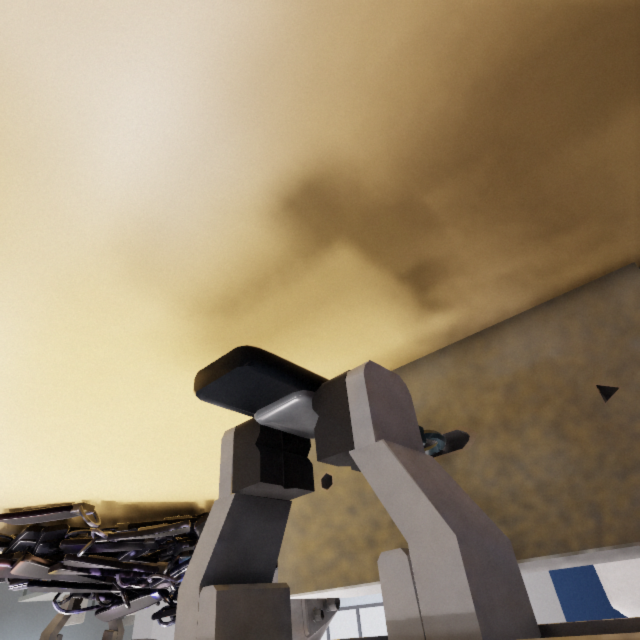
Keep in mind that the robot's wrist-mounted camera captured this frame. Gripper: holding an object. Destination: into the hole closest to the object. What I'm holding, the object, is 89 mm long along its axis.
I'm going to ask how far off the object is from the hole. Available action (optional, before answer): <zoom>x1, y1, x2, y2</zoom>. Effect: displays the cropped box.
<zoom>370, 400, 500, 530</zoom>
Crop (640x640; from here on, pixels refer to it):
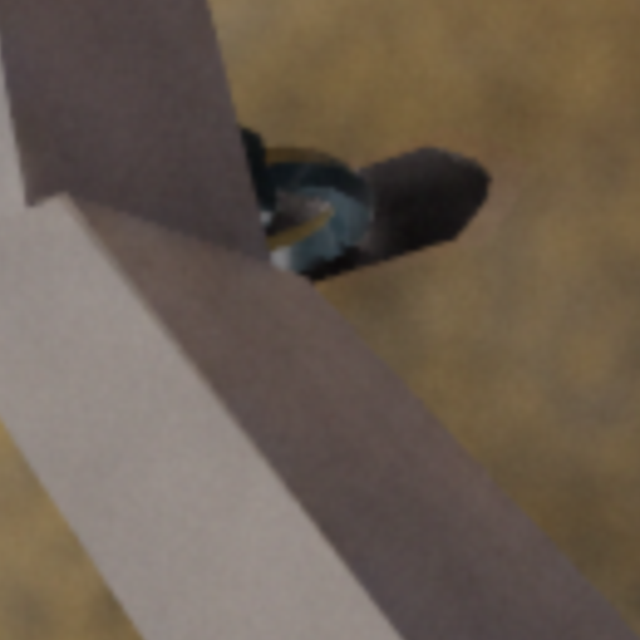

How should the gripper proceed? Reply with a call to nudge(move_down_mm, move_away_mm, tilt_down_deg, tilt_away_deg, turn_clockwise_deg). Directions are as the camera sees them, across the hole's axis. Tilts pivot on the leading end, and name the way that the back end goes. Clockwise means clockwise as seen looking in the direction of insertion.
nudge(-4.1, 3.3, -1, 1, 0)

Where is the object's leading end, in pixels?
(295, 258)

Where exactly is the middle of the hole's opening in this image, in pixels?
(353, 220)

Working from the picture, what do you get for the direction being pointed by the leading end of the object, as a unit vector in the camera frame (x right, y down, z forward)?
[0.65, 0.39, 0.65]

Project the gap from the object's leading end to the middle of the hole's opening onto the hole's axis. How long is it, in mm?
11.5 mm

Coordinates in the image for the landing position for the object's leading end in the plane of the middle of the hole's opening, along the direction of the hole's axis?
(372, 291)

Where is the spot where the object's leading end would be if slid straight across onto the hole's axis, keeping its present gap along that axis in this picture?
(277, 184)
